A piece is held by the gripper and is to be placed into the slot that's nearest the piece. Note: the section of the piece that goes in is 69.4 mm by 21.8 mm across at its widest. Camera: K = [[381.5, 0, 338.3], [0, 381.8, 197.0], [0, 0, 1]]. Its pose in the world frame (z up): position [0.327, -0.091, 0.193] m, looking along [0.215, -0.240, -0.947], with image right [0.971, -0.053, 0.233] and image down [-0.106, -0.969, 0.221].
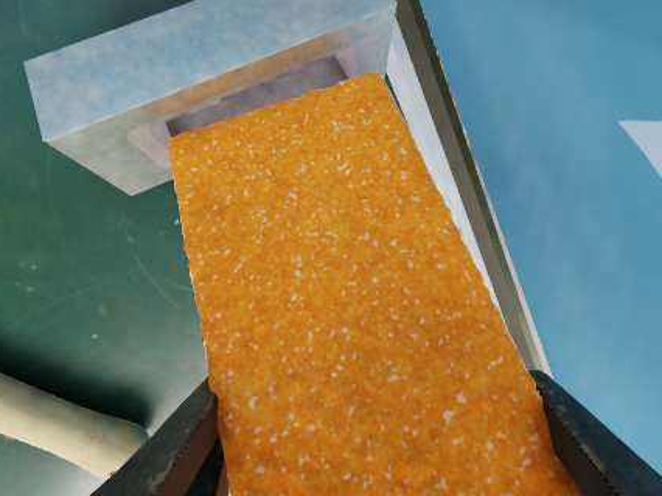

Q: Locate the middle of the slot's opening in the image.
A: (263, 105)
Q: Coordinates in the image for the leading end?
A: (281, 119)
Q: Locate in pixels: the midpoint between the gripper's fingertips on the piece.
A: (380, 385)
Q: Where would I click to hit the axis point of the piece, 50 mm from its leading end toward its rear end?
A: (328, 262)
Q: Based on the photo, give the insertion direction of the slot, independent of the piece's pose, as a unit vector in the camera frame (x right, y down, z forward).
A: [-0.43, -0.85, 0.30]
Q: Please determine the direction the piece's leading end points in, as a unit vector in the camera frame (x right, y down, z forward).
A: [-0.32, -0.87, 0.38]
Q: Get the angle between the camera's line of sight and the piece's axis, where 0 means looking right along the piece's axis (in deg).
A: 53.9°
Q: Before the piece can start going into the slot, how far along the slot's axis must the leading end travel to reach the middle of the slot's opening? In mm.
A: 9.2 mm
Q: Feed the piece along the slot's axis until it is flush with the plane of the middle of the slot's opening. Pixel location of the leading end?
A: (270, 97)
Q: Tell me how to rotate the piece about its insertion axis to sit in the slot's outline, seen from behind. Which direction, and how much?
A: Clockwise, 1.8 degrees
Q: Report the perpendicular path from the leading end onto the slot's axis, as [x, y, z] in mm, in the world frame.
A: [-2.4, -2.3, -2.0]
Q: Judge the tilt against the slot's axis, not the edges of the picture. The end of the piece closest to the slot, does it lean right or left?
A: It leans right.
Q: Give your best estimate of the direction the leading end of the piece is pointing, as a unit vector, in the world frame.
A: [-0.14, 0.76, -0.63]
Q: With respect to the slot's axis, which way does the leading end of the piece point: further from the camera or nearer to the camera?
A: Further
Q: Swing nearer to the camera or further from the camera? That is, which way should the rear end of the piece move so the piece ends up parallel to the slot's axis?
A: Further
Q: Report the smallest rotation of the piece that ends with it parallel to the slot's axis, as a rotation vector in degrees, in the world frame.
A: [3, 5, 6]
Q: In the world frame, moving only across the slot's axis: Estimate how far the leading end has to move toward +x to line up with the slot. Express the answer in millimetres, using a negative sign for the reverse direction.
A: -2.4
